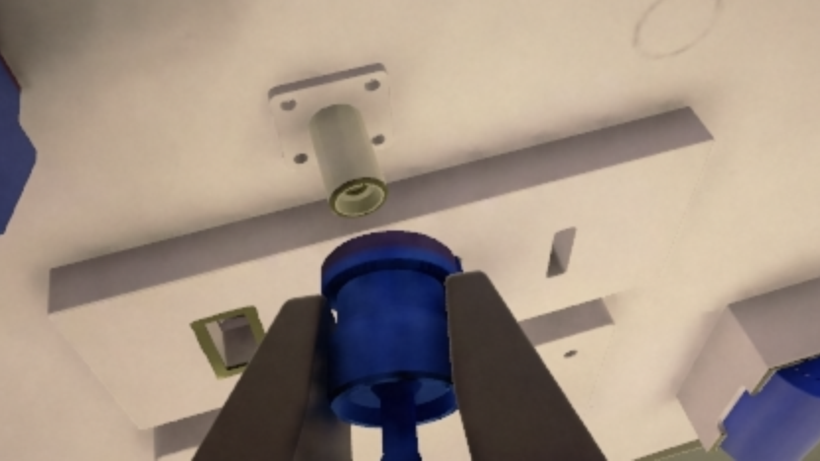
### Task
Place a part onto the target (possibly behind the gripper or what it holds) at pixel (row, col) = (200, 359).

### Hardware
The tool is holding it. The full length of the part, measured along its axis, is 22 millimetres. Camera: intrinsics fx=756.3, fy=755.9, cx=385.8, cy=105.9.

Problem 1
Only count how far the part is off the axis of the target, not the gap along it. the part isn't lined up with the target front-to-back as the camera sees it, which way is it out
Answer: forward, toward the camera
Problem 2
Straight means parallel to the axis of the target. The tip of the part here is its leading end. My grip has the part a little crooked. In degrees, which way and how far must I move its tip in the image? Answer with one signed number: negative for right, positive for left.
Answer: 12°
